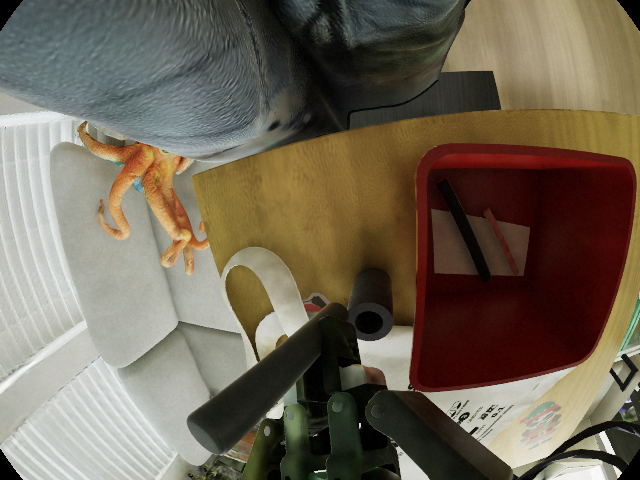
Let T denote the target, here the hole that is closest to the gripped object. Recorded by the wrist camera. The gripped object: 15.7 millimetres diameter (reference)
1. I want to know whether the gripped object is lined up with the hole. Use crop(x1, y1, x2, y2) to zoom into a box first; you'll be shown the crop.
crop(250, 210, 450, 410)
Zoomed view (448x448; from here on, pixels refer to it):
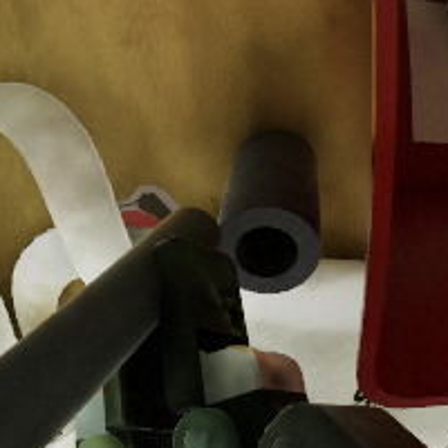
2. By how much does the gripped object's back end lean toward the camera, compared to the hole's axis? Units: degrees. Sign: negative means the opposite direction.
8
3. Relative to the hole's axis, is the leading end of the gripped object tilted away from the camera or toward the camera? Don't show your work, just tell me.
away
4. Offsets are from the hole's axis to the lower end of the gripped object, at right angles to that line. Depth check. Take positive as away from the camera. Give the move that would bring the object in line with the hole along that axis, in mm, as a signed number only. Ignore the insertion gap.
+13.2
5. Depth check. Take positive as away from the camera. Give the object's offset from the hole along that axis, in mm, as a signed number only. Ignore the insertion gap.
-13.2
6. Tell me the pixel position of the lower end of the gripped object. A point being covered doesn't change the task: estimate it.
[195, 232]
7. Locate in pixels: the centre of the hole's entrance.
[266, 252]
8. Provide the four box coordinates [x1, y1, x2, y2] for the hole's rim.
[234, 226, 298, 277]
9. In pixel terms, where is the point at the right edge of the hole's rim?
[297, 258]
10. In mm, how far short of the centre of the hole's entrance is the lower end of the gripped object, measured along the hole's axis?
15.0 mm
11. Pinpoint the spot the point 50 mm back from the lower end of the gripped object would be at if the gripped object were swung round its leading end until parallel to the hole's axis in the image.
[151, 370]
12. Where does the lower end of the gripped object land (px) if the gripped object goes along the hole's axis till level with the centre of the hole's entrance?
[203, 203]
